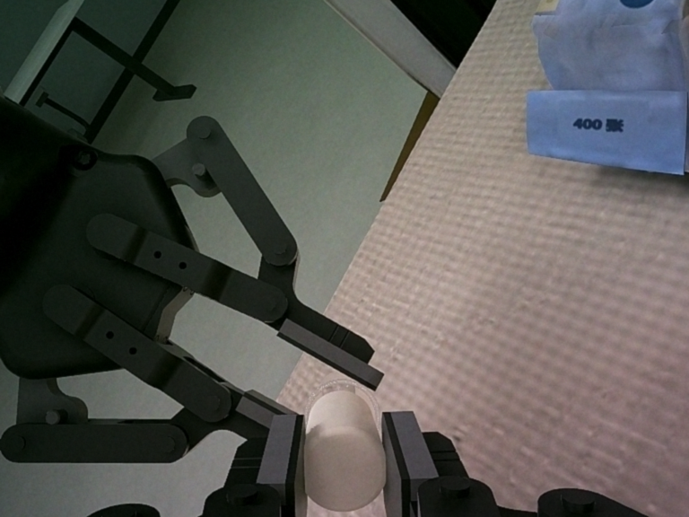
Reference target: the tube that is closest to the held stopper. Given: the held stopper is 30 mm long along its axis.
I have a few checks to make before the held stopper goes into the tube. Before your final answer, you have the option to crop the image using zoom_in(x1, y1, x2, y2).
zoom_in(280, 340, 430, 490)
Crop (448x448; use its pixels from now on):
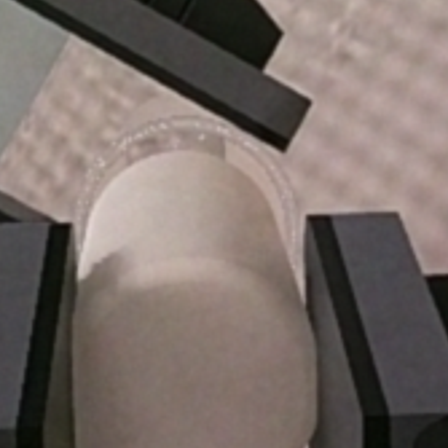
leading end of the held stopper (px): (182, 238)
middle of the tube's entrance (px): (185, 233)
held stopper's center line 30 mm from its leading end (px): (189, 393)
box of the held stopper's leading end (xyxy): [86, 146, 277, 330]
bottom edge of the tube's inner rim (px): (185, 337)
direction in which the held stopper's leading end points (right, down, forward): [-0.02, -0.14, 0.99]
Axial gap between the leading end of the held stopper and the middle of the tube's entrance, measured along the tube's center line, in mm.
Unclear from nearly end-on: about 0 to 19 mm. A side view would help.
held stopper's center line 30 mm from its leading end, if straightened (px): (184, 271)
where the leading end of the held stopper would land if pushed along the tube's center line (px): (181, 233)
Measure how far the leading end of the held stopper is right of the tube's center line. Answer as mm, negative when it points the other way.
-0.4
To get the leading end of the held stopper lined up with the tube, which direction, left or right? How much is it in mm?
right, 0.4 mm
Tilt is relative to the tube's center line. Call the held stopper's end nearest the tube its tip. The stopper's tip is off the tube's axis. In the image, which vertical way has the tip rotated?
Up
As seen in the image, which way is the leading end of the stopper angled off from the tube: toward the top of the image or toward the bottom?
top
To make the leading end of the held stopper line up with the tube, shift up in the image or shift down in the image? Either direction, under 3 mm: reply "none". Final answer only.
none
